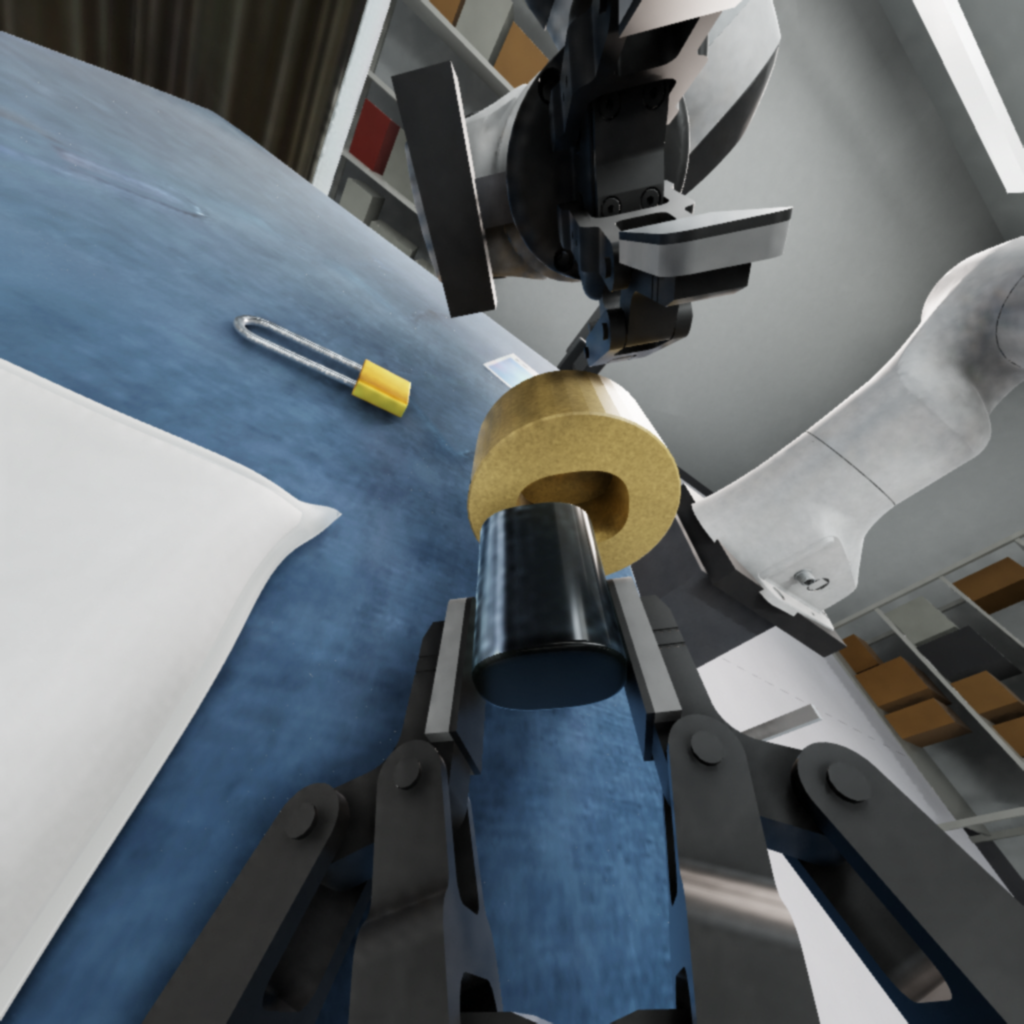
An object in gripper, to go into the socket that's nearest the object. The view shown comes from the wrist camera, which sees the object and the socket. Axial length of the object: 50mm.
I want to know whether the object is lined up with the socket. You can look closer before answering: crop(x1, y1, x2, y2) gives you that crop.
crop(400, 410, 750, 760)
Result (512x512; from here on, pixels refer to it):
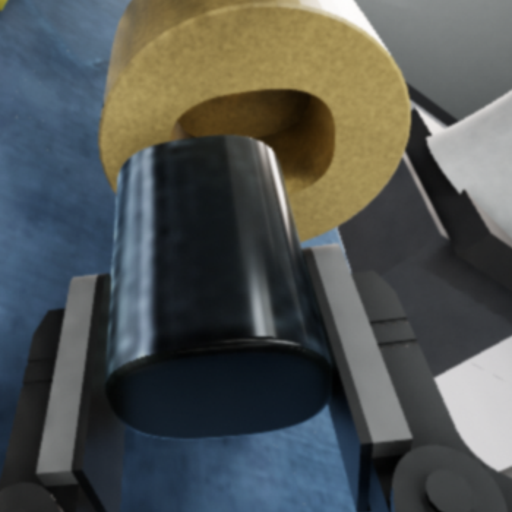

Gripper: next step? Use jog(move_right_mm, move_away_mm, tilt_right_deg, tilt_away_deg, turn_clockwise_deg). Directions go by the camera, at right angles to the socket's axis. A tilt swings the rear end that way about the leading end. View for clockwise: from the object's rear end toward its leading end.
jog(13.5, -1.2, -1, -2, 0)

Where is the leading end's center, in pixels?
[200, 189]

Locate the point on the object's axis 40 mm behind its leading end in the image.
[215, 346]

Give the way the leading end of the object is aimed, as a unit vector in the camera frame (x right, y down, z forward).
[-0.02, -0.64, 0.77]

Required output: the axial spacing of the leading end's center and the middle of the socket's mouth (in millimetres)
10.5 mm

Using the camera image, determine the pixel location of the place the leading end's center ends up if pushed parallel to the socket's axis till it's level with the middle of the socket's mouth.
[198, 160]

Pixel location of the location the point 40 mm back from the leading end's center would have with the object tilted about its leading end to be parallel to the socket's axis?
[210, 341]
